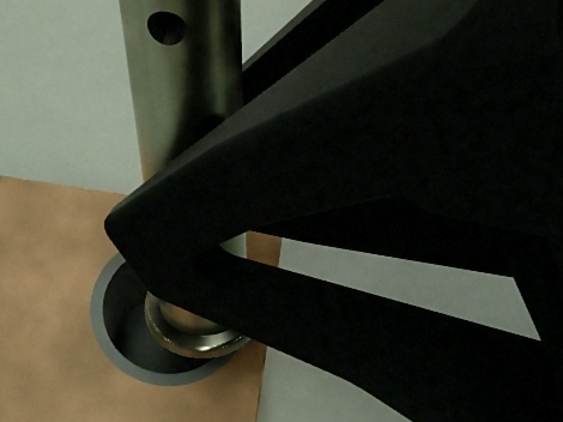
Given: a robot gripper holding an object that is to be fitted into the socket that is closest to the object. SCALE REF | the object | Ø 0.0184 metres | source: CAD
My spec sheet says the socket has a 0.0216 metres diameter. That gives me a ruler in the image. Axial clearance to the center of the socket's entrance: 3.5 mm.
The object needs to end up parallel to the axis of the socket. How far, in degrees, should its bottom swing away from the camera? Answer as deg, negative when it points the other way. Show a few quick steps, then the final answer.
If it were straight, the object would be seen about 17° from end-on
It's seen about 38° from end-on
Its top leans 38 - 17 = 21° away from the camera, so its bottom points towards the camera
Final answer: 21
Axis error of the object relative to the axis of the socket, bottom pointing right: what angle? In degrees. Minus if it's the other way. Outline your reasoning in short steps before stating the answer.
Bottom at [204, 312]
50 mm back along its center line: [183, 51]
If it were straight, that would be at [217, 178]
The difference has a component of 37.6 px left
At about 8.91 px/mm, that's 37.6 / 8.91 = 4.2 mm
Its top leans asin(4.2 / 50) = 5° that way, so its bottom points right
Final answer: 5
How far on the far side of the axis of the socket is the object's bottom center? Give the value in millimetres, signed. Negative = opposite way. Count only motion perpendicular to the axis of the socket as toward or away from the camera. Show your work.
Bottom at [204, 312], socket at [169, 308]
Gap along the axis ≈ 3.5 mm
Pushed straight in, it lands at [203, 318]
Its miss has a component of 8.8 px towards the camera
Scale that way ≈ 5.98 px/mm
Offset = 8.8 / 5.98 = 1.5 mm
Final answer: -1.5
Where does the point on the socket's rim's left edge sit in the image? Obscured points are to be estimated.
[102, 305]
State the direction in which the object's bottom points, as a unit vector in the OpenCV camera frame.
[0.06, 0.62, 0.79]
